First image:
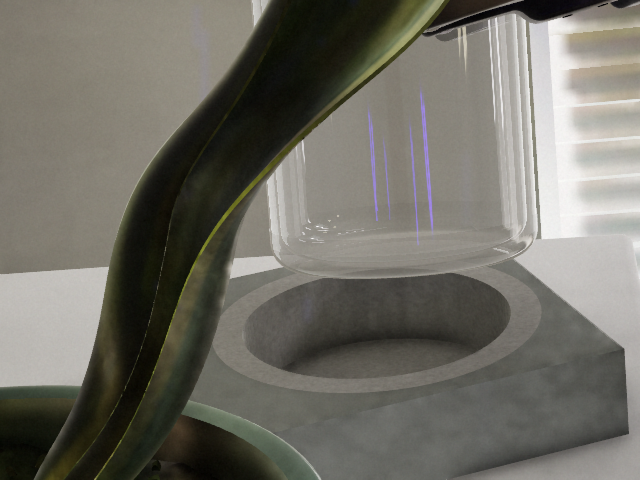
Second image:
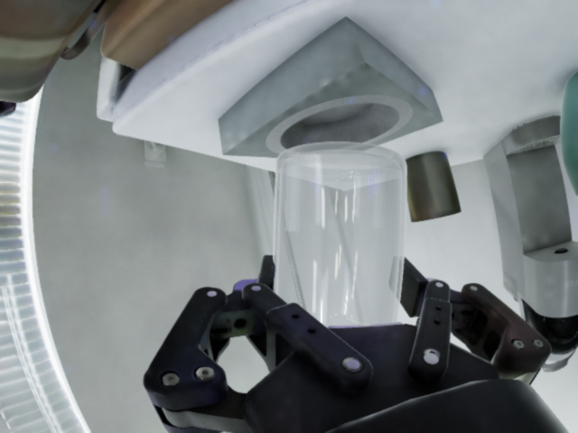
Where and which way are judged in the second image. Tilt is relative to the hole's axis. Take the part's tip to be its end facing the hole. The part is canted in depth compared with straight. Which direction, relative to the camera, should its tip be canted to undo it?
Away from the camera
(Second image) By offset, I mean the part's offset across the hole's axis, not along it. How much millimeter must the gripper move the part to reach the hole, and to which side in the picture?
3 mm to the right
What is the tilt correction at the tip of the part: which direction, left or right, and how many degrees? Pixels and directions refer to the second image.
Left, 13.5°
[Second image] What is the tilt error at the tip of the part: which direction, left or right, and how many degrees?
Right, 13.5°
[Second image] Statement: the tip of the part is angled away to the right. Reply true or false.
true
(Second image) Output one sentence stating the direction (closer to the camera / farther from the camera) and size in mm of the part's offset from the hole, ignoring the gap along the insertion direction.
The part is 9 mm closer to the camera.
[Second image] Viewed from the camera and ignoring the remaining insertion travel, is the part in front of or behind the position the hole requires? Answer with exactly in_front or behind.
in_front
